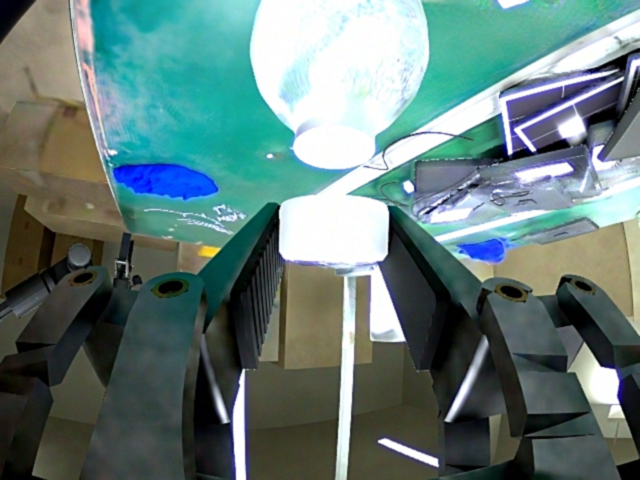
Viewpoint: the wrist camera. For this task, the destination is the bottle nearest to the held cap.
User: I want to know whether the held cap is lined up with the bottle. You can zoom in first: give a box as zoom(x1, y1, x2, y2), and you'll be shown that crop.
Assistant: zoom(250, 100, 460, 310)
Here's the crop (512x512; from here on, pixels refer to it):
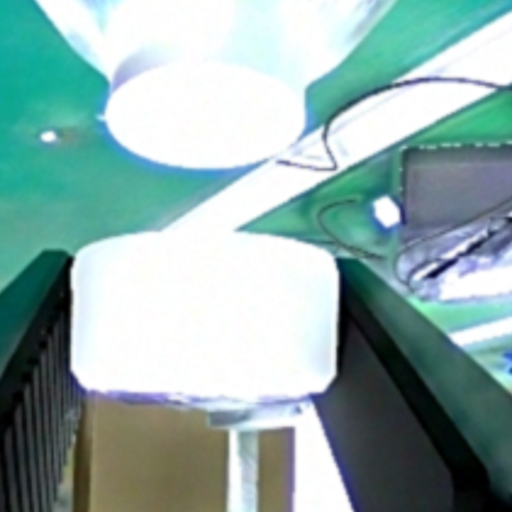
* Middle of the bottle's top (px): (205, 121)
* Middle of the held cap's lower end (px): (205, 263)
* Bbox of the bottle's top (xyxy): [106, 63, 303, 167]
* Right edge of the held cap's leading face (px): (335, 266)
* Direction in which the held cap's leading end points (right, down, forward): [0.03, -0.99, 0.11]
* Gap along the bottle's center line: 24.1 mm
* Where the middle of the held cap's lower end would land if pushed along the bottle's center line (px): (207, 112)
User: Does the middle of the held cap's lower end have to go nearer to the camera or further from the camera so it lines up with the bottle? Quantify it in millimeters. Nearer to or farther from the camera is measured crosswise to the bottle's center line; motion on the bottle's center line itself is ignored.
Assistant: Further, 2.5 mm
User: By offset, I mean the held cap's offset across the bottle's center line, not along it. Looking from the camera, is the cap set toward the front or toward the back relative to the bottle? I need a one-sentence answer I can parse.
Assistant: It is set toward the front.
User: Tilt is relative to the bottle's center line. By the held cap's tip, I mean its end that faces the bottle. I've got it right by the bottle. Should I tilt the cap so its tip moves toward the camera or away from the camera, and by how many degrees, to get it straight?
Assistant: Tip away from the camera, 8.4°
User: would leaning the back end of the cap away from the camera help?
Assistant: no
